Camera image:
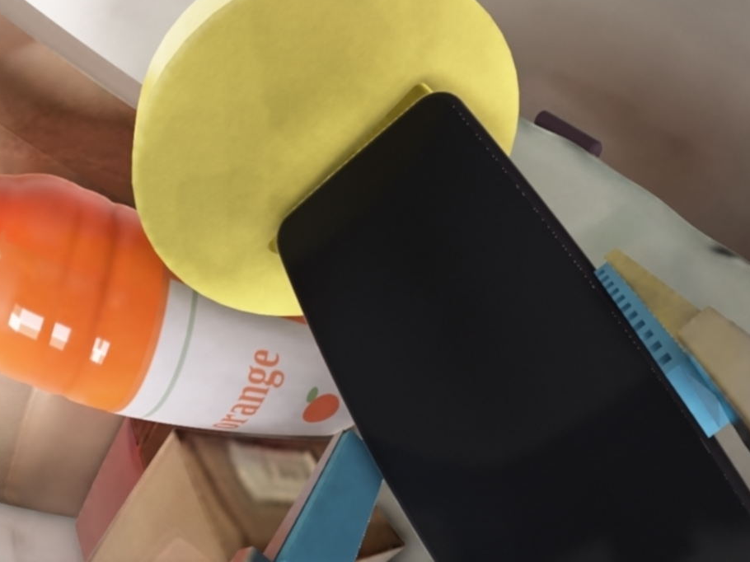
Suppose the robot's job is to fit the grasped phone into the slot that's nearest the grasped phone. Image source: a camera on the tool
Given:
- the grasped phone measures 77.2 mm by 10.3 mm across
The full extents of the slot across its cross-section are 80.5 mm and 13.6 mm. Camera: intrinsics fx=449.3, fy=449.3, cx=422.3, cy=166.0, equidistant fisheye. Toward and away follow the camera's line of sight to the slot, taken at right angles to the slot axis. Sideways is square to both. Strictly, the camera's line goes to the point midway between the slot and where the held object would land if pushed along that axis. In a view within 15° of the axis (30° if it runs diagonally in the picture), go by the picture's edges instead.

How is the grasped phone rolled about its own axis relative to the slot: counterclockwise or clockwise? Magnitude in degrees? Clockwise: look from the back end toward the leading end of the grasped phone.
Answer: 0°
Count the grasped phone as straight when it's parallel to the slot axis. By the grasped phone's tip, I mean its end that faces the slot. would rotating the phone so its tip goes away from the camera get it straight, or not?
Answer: yes
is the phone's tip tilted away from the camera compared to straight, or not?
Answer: no
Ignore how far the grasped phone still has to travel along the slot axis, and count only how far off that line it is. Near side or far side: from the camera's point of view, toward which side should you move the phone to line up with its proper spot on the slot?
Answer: Far side
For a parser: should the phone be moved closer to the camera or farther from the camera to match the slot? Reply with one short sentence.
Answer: It should be moved farther from the camera.
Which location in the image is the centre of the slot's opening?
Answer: (350, 176)
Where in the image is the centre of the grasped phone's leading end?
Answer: (355, 162)
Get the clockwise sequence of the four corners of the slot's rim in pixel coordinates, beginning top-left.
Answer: (420, 79), (442, 101), (291, 260), (264, 248)
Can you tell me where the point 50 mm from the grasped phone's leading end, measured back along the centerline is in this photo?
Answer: (431, 293)
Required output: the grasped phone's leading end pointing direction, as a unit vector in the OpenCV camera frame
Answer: [-0.48, -0.71, 0.52]
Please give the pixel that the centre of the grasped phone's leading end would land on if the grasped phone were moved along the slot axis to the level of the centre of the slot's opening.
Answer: (349, 152)
